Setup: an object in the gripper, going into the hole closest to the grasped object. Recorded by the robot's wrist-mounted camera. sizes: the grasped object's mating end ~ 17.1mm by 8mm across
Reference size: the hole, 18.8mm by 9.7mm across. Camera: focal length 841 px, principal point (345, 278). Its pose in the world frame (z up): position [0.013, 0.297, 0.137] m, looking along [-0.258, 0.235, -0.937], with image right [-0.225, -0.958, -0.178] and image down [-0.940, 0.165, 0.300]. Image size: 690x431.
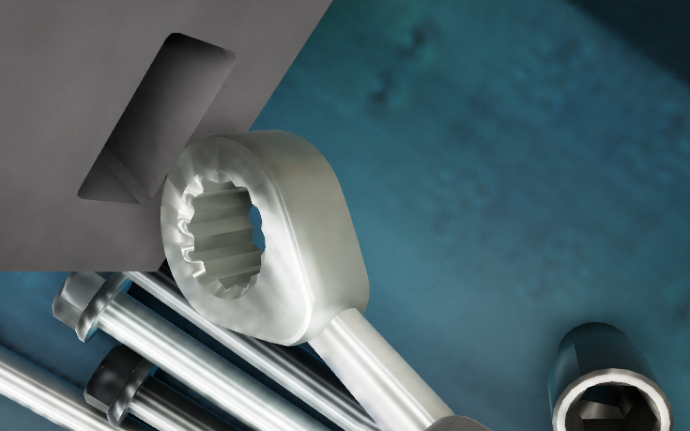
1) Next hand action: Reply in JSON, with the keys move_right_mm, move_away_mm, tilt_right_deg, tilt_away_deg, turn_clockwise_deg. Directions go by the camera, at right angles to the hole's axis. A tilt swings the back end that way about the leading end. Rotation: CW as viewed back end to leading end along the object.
{"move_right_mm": -0.1, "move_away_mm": 0.0, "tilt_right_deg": 0, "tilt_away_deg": 0, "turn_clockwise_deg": 14}
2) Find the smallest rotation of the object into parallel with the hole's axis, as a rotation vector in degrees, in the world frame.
[0, 0, 0]
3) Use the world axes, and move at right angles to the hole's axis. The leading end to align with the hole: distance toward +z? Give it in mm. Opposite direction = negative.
0
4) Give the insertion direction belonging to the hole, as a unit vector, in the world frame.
[0.67, 0.59, -0.45]
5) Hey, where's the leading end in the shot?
(199, 169)
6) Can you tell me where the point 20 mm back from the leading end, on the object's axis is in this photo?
(334, 317)
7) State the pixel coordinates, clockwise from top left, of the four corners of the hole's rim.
(170, 29), (241, 54), (148, 205), (73, 198)
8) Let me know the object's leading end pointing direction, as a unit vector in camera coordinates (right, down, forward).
[-0.63, -0.67, 0.39]
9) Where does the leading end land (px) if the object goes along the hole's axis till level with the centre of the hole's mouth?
(159, 125)
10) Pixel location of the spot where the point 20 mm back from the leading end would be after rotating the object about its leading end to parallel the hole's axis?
(335, 316)
